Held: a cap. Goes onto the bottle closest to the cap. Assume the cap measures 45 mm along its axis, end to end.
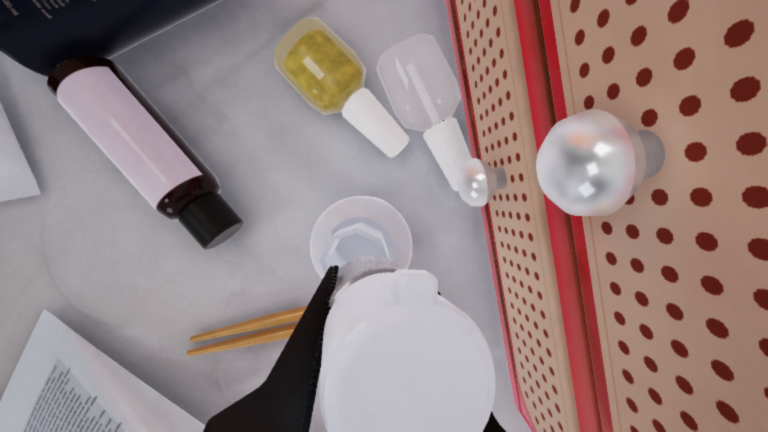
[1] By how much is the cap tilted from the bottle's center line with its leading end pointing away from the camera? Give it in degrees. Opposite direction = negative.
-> 6
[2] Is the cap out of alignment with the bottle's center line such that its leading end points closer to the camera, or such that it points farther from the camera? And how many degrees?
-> 6° farther
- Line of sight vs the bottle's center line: 13°
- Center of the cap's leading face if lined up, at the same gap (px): (353, 266)
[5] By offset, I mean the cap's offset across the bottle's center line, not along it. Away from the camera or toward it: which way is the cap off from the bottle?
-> away
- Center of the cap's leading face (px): (370, 301)
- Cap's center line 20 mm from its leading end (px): (382, 326)
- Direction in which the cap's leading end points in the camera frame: [-0.17, 0.01, 0.99]
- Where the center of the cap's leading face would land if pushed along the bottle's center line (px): (371, 295)
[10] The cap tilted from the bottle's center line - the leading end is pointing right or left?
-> Left
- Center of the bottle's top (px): (354, 262)
